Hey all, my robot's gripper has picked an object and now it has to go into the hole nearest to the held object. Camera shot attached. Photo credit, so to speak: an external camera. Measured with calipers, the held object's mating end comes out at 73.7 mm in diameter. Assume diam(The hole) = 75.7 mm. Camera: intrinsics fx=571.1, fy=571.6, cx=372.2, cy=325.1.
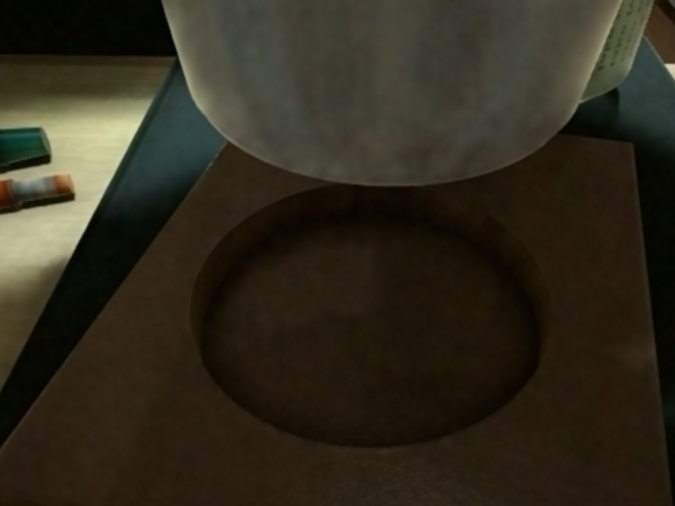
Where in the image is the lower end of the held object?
(383, 81)

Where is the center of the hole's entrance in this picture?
(371, 288)

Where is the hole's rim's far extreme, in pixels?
(373, 182)

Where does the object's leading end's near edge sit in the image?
(382, 193)

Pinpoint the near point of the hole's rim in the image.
(367, 447)

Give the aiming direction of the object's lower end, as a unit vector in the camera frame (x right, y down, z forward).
[-0.03, 0.65, 0.76]

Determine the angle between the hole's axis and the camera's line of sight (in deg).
44

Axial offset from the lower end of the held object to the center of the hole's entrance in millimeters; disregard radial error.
34.1 mm

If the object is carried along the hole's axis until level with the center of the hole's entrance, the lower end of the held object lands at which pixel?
(380, 221)

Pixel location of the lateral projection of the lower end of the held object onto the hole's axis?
(372, 145)

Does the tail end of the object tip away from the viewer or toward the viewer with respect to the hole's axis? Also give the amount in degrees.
0°

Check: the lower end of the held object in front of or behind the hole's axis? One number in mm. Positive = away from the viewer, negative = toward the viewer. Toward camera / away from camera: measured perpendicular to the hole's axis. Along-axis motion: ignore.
22.3

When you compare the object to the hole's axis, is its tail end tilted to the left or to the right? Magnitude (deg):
1° right

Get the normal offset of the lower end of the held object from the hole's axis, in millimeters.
22.4
